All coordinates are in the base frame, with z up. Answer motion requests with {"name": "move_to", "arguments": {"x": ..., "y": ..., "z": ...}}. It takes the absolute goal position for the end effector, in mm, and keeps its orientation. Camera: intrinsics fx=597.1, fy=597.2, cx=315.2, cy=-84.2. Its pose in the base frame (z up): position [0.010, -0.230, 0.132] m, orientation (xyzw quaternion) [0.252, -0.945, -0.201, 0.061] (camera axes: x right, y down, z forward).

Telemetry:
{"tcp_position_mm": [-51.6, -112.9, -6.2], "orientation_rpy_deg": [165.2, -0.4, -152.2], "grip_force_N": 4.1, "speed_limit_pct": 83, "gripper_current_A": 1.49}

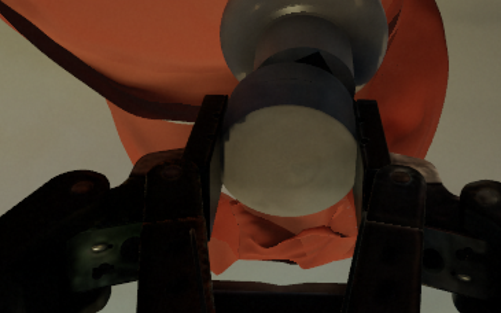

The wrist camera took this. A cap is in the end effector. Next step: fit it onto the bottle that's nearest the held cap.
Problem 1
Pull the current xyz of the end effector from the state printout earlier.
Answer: [-51.6, -112.9, -6.2]
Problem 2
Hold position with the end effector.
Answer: {"name": "move_to", "arguments": {"x": -51.6, "y": -112.9, "z": -6.2}}
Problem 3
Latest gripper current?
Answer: 1.49 A
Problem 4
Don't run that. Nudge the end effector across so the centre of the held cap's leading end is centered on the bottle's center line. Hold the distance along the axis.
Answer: {"name": "move_to", "arguments": {"x": -51.2, "y": -121.1, "z": -6.2}}
